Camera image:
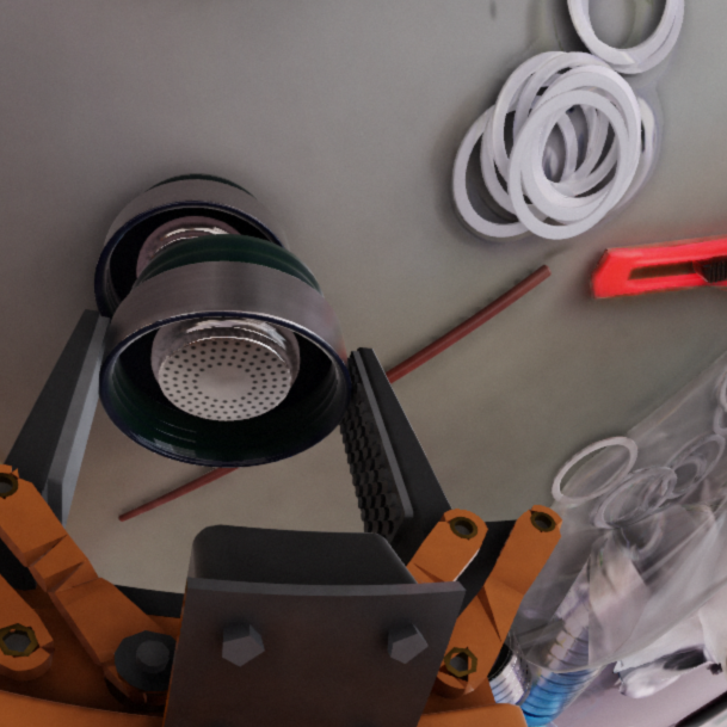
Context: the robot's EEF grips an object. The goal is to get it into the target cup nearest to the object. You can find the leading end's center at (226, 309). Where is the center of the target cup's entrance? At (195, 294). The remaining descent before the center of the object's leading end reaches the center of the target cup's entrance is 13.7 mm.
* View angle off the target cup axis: 32°
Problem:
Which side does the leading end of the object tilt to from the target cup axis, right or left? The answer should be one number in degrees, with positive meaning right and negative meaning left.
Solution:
2
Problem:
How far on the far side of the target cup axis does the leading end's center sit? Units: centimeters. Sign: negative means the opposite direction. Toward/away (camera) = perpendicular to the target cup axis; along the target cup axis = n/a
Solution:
-0.32
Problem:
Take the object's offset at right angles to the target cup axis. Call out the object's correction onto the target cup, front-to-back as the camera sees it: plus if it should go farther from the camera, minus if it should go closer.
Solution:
+3.2 mm
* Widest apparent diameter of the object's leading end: 190 px
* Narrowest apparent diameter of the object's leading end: 137 px
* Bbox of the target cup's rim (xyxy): [98, 206, 291, 370]
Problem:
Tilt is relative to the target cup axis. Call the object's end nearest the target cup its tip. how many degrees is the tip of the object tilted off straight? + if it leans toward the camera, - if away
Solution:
+11°
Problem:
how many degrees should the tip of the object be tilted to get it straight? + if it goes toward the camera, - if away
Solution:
-11°
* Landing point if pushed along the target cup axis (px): (226, 286)
